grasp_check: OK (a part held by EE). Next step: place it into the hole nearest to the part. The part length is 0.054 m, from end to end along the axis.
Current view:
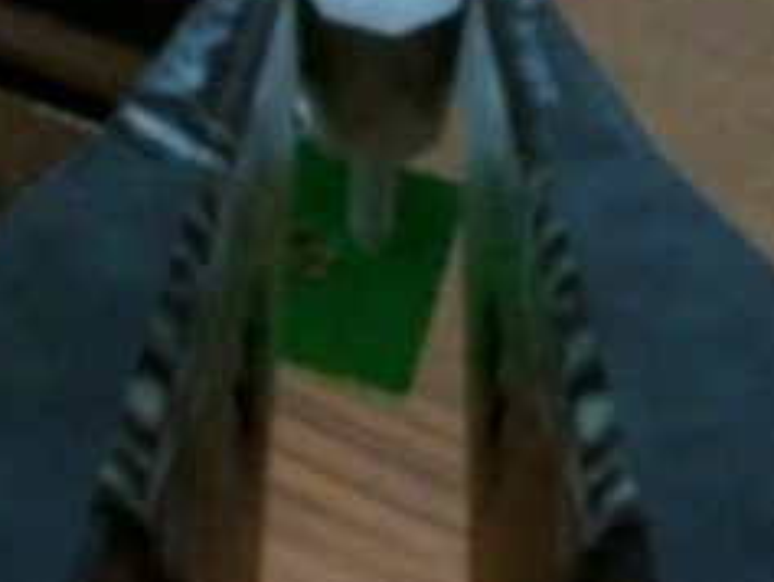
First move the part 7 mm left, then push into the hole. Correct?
No. Tilt the part's top 14° down in the image, pivoting on its leading end. Then make that move, and guide it straight in.
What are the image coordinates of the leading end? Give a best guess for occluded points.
(369, 247)
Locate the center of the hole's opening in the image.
(311, 251)
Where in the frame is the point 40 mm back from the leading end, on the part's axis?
(379, 58)
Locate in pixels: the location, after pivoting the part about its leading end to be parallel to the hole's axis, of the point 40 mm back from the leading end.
(371, 156)
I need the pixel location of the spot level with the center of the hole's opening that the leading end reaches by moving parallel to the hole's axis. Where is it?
(369, 251)
